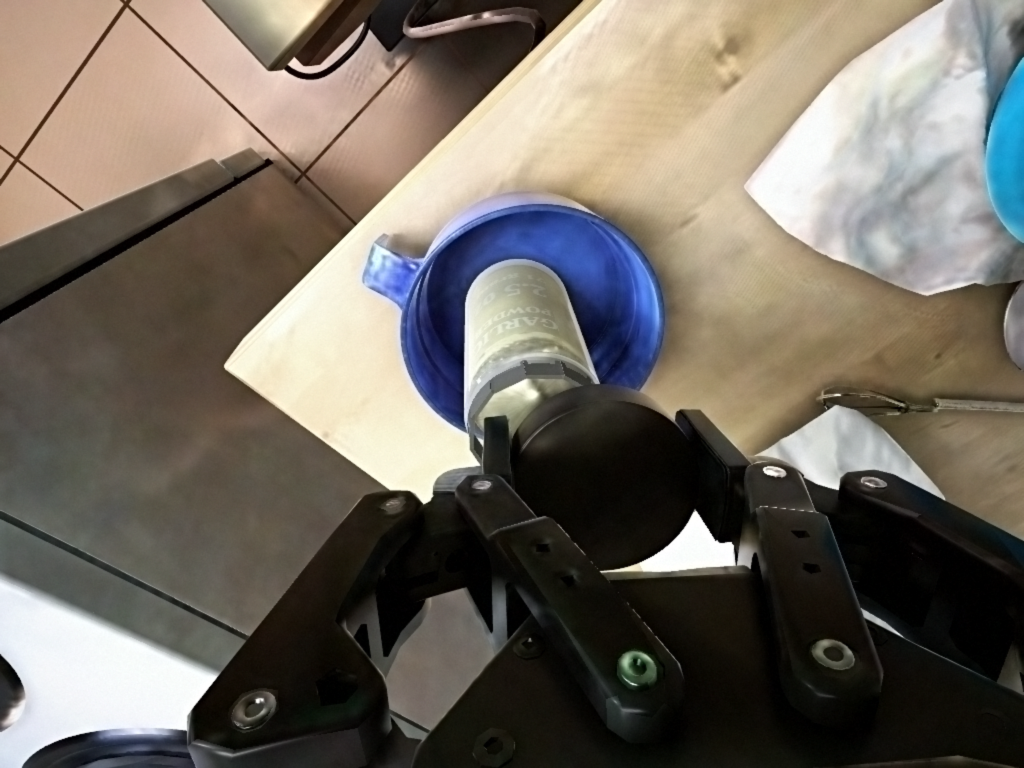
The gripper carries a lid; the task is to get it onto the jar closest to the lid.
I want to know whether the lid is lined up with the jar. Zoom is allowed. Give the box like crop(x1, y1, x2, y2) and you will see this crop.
crop(390, 250, 780, 640)
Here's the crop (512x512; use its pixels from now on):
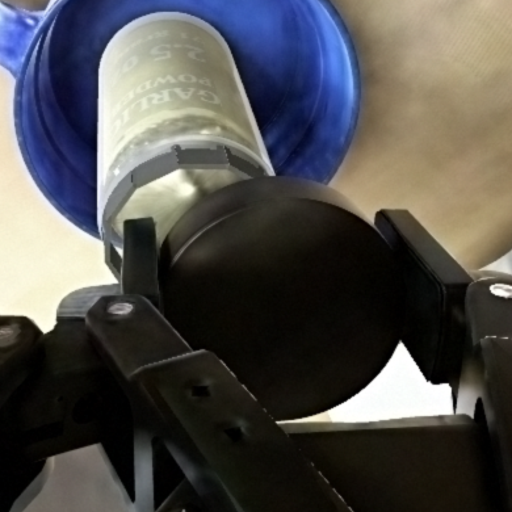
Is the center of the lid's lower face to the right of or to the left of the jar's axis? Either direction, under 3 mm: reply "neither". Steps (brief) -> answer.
Leading end at (270, 285), jar at (195, 243)
Gap along the axis ≈ 24.0 mm
Pushed straight on, it lands at (250, 224)
Its miss has a component of 57.6 px right
Scale that way ≈ 4.05 px/mm
Offset = 57.6 / 4.05 = 14.2 mm
Answer: Right
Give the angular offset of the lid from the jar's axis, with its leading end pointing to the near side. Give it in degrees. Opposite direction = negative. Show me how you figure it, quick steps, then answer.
Leading end at (270, 285)
10 mm back along its center line: (279, 308)
If it were straight, that would be at (280, 316)
The difference has a component of 6.9 px to the near side
At about 3.64 px/mm, that's 6.9 / 3.64 = 1.9 mm
Its rear end leans asin(1.9 / 10) = 11° that way, so its leading end points to the far side
Answer: -11
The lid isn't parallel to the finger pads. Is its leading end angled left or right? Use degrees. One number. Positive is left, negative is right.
0
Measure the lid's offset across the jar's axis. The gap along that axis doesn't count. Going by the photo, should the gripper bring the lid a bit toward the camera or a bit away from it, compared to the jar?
A bit away from the camera, 1.5 mm.
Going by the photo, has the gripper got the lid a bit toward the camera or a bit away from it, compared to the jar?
A bit toward the camera, 1.5 mm.
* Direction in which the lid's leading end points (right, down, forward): [-0.06, -0.33, 0.94]
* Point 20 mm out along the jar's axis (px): (206, 294)
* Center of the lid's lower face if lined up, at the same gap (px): (208, 306)
